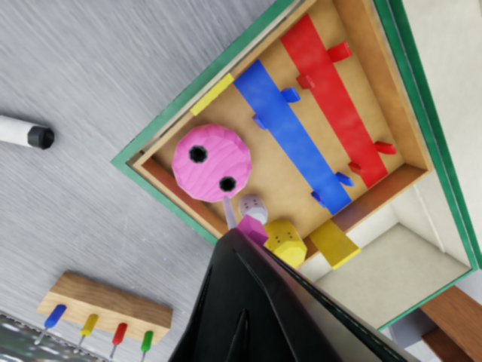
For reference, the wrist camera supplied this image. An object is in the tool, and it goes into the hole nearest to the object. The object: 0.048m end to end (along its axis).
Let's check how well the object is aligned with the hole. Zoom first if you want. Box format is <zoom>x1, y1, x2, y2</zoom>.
<zoom>170, 150, 270, 250</zoom>
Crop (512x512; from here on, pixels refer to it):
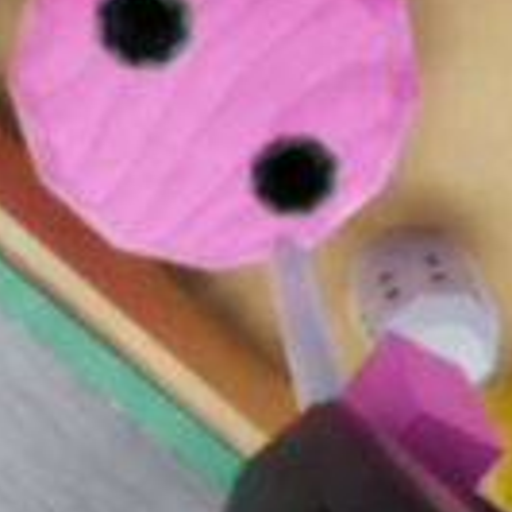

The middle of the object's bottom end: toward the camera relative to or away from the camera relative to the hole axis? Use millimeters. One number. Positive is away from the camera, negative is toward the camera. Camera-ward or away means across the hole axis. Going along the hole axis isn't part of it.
3

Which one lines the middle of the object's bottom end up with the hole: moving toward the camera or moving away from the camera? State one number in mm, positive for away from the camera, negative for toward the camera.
-3

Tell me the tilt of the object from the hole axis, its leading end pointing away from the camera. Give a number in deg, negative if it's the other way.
1

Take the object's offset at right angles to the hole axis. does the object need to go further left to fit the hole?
no

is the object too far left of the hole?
yes

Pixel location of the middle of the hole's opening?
(294, 176)

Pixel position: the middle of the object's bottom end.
(280, 240)

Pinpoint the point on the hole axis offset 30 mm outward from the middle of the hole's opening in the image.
(327, 312)

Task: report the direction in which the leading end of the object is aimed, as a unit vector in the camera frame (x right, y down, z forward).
[-0.19, -0.35, 0.92]

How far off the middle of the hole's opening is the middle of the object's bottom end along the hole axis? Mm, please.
8 mm

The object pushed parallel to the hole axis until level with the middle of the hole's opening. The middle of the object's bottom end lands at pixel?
(274, 207)

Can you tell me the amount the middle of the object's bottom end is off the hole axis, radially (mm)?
4 mm

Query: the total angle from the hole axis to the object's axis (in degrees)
2°
